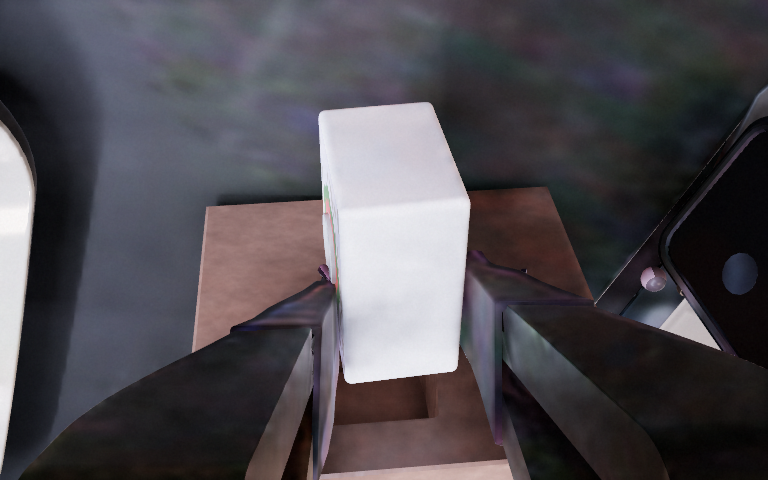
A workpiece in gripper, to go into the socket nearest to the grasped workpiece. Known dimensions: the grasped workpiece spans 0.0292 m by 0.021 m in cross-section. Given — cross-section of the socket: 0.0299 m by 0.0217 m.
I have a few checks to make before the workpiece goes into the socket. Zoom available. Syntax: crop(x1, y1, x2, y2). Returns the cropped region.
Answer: crop(210, 60, 620, 470)
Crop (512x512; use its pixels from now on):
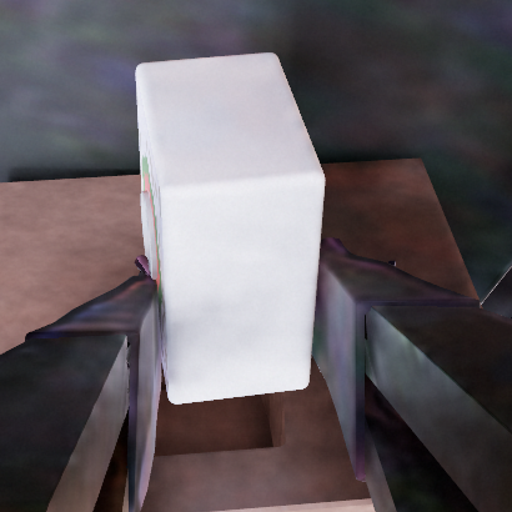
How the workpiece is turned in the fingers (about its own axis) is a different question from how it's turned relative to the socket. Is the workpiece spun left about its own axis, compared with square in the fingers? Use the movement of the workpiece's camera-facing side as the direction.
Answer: no
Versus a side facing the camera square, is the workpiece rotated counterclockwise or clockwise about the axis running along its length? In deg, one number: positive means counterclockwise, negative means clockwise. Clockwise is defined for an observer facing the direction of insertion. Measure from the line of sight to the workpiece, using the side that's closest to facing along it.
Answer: 10
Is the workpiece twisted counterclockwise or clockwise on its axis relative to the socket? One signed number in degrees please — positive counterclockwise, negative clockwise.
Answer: 4
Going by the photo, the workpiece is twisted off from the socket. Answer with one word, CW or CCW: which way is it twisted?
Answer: CCW
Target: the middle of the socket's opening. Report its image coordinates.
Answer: [206, 373]
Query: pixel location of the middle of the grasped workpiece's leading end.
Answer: [222, 324]
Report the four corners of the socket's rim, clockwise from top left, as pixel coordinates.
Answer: [130, 310], [265, 301], [292, 445], [138, 457]
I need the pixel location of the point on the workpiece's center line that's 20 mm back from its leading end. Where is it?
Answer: [223, 217]
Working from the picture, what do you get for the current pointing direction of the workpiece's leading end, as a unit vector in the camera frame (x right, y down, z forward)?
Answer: [0.00, 0.77, 0.63]
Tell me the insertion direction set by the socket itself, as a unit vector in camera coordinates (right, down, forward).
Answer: [0.00, 0.78, 0.63]
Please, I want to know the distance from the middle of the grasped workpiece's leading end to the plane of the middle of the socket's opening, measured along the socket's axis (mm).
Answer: 10.0 mm
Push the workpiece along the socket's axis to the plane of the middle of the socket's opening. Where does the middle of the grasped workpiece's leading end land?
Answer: [222, 372]
